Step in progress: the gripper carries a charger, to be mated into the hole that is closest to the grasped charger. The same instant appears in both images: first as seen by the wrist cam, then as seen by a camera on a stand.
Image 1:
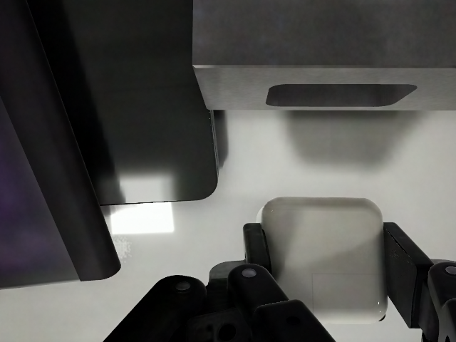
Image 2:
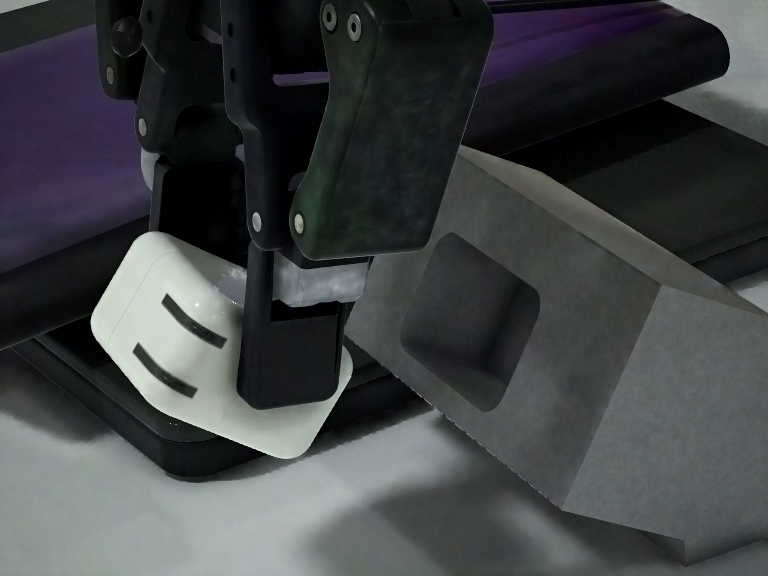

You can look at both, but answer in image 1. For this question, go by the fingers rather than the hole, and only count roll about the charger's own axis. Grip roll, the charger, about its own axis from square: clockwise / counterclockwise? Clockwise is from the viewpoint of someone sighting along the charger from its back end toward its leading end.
Clockwise
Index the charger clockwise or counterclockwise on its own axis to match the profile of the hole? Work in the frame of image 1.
Counterclockwise
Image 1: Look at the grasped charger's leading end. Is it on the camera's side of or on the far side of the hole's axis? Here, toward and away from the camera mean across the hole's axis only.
Far side
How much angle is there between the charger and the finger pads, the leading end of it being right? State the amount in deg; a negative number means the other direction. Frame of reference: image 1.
1.4
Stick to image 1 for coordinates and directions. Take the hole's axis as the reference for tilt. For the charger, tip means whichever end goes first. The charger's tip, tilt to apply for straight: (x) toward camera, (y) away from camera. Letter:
x
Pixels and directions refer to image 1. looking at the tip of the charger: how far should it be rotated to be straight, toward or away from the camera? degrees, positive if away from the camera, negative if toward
-6.6°
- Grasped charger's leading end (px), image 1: (315, 200)
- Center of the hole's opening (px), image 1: (335, 96)
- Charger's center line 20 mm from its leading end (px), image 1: (317, 251)
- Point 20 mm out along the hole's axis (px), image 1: (336, 154)
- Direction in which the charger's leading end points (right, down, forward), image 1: [0.01, -0.98, 0.20]
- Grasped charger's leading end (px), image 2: (298, 376)
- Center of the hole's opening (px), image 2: (467, 320)
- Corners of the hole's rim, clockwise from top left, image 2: (444, 225), (547, 296), (492, 420), (393, 342)
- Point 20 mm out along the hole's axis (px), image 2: (399, 300)
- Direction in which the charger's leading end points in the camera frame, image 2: [0.74, 0.34, 0.58]
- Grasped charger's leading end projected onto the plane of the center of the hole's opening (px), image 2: (421, 409)
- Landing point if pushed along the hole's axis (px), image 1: (315, 111)
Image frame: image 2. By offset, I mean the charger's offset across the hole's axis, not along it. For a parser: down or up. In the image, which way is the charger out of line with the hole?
down
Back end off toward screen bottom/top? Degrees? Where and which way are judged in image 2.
Toward screen top, 6.6°
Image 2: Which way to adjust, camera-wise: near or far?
Near.
